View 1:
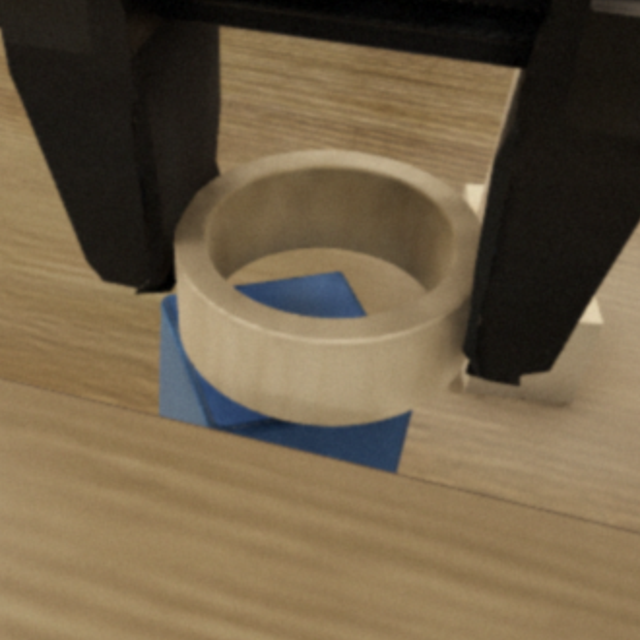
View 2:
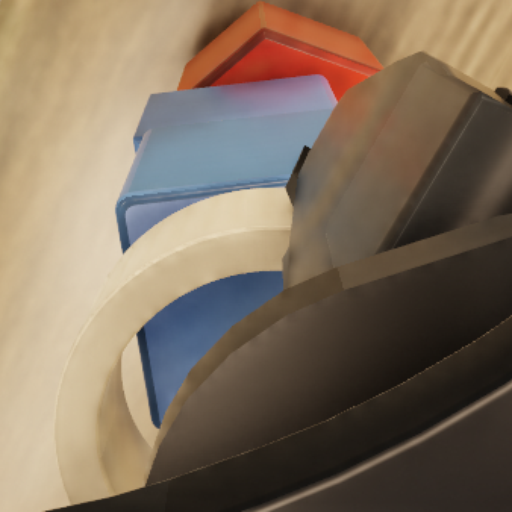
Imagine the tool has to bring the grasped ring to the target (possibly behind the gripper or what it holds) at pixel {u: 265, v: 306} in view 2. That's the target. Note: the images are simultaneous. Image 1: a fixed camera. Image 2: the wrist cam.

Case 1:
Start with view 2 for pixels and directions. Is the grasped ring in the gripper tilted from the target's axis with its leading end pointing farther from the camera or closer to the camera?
farther

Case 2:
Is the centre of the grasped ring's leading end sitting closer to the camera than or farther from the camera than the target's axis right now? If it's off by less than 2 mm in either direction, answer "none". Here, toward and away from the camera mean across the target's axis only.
farther

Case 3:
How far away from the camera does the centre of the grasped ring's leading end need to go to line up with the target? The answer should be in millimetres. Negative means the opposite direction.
-5.7

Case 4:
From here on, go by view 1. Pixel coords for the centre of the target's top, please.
[282, 343]

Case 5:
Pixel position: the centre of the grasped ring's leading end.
[323, 320]

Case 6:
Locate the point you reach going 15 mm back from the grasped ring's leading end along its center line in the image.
[329, 235]

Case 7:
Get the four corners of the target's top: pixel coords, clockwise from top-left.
[157, 292], [343, 266], [422, 399], [210, 436]

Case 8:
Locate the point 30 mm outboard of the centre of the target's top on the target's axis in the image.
[305, 161]

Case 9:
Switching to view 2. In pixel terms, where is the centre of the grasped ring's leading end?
[271, 366]

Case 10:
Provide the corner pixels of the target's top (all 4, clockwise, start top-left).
[108, 196], [388, 164], [406, 404], [151, 438]

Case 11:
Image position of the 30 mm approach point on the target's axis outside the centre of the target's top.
[275, 467]

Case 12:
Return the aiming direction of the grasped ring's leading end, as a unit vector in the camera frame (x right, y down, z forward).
[-0.08, -0.23, 0.97]

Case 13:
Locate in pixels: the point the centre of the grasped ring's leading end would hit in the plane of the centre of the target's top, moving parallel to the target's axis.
[270, 351]

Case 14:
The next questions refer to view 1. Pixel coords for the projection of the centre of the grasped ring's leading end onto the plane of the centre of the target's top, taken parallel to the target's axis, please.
[320, 338]

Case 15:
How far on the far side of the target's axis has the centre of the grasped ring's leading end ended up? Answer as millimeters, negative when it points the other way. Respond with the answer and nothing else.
2.2

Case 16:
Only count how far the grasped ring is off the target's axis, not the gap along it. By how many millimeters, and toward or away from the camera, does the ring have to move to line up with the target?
2.2 mm toward the camera.
